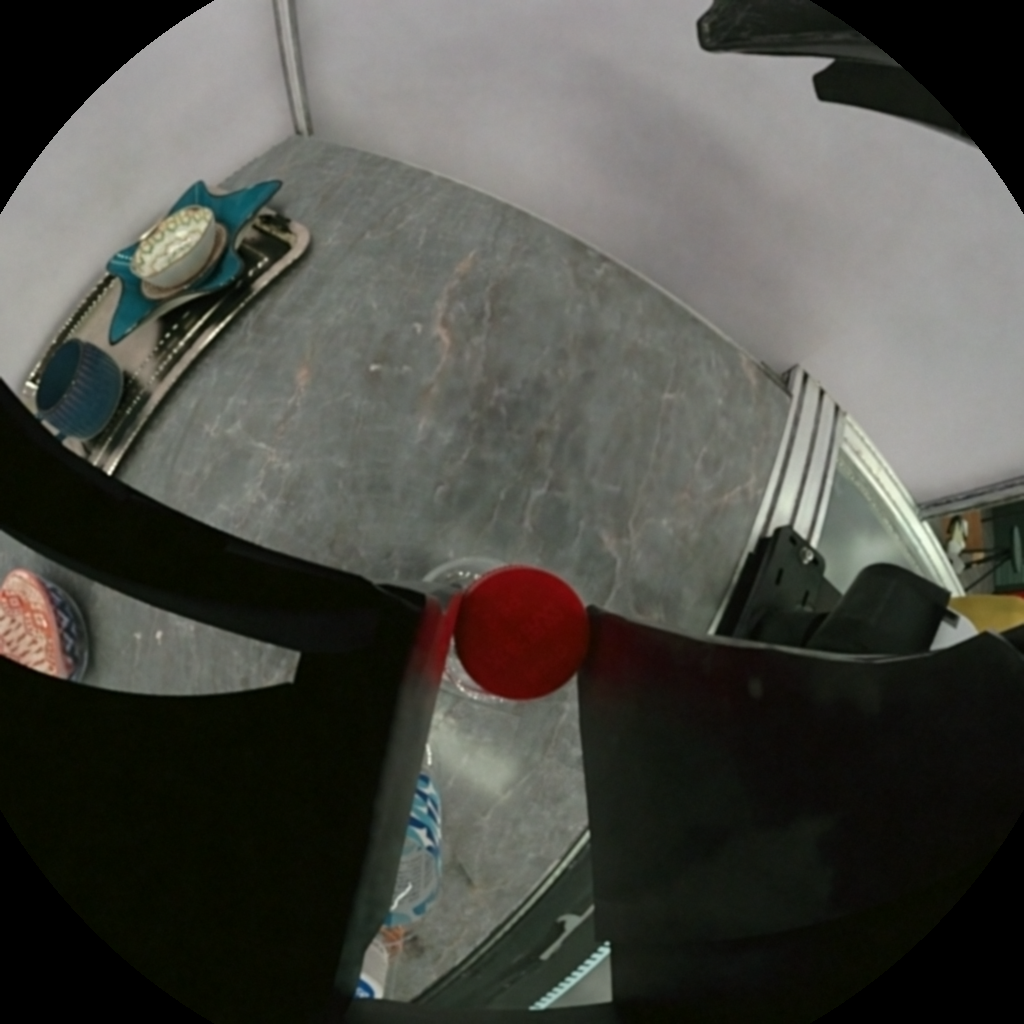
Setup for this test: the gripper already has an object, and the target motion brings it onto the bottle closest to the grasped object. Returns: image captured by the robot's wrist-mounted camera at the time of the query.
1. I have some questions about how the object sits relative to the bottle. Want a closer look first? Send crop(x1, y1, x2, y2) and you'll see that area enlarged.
crop(360, 510, 670, 820)
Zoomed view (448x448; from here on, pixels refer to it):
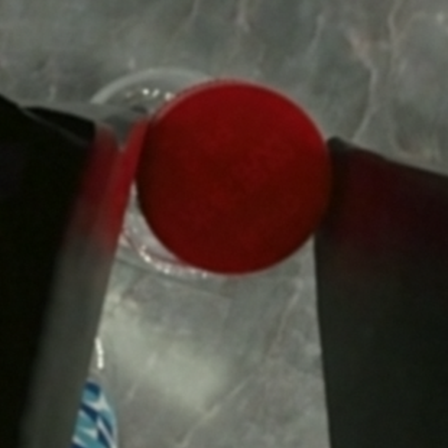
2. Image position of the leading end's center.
[227, 170]
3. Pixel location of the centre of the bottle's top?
[195, 210]
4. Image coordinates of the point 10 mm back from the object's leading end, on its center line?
[236, 182]
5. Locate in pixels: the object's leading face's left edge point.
[134, 170]
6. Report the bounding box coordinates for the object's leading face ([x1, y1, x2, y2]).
[135, 79, 316, 257]
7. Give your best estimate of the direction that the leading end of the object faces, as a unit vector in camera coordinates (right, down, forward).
[-0.11, 0.12, 0.99]
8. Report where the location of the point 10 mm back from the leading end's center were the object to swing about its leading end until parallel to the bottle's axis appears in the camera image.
[239, 178]
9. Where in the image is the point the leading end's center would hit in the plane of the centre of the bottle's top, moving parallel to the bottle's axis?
[218, 165]
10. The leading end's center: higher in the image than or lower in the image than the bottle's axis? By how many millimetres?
Higher, 8 mm
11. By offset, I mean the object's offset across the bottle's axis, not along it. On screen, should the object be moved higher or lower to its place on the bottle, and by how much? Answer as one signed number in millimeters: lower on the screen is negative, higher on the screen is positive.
-8 mm
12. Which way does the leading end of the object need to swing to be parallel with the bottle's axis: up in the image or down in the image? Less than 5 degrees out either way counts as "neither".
neither
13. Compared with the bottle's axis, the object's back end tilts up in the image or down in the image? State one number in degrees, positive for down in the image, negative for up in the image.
+3
